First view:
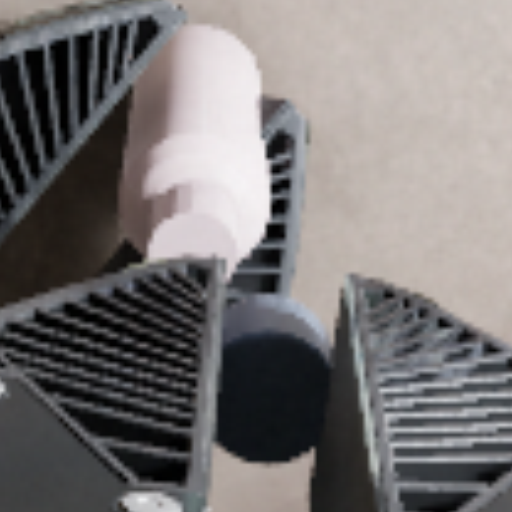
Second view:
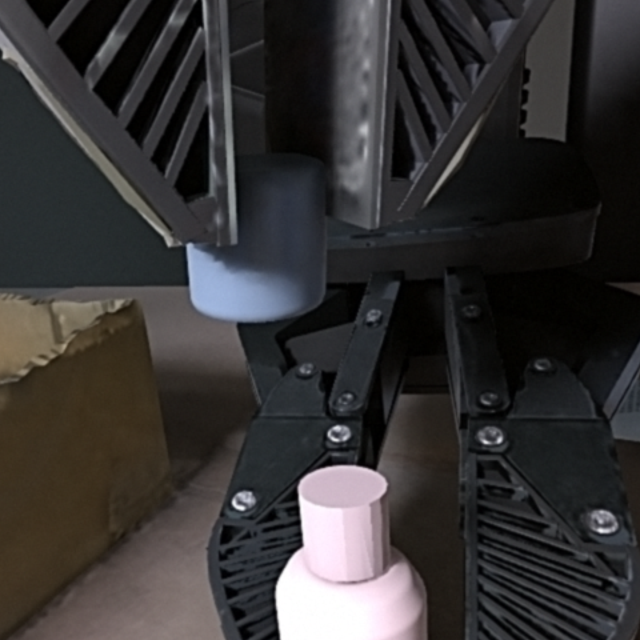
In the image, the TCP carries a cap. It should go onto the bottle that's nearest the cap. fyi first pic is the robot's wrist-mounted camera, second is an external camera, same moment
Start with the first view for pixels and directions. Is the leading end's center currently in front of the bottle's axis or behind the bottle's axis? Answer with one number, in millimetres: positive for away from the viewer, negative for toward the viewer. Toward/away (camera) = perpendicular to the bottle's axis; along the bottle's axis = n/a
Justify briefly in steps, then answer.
The first view: leading end at x=266, y=356, bottle at x=193, y=254
The second view: leading end at x=257, y=301, bottle at x=342, y=485
Let g be the gap along the axis, d the offset away from the first view's camera, and s the offset to the right in the first view
s ≈ 8.6 mm
In the first view it looks 11.4 mm out along the axis: 0.39 g + 0.92 d - 0.05 s = 11.4
In the second view it looks 21.3 mm out along the axis: 0.87 g + 0.41 d - 0.26 s = 21.3
Solving: g = 26.2 mm, d = 1.7 mm
Final answer: 1.7
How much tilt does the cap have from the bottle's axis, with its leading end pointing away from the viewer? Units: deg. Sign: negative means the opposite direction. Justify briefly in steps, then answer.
If it were straight, the cap would be seen about 26° from end-on
It's seen about 19° from end-on
Its tail end leans 26 - 19 = 7° toward the viewer, so its leading end points away from the viewer
Final answer: 7
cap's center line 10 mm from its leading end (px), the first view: x=267, y=386
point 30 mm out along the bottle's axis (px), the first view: x=190, y=359
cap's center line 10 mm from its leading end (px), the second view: x=254, y=211
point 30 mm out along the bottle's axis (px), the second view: x=327, y=255
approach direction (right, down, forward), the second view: [0.14, 0.92, 0.37]
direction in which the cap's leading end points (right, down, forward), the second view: [0.07, 0.87, 0.48]
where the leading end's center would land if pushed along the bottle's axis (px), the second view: x=278, y=500
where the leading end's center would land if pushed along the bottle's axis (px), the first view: x=260, y=264
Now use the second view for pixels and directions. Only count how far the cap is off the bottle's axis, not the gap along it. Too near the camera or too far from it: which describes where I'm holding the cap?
Too near the camera.
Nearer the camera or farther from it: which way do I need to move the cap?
Farther from it.
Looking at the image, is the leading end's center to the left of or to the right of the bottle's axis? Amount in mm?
8.3 mm left
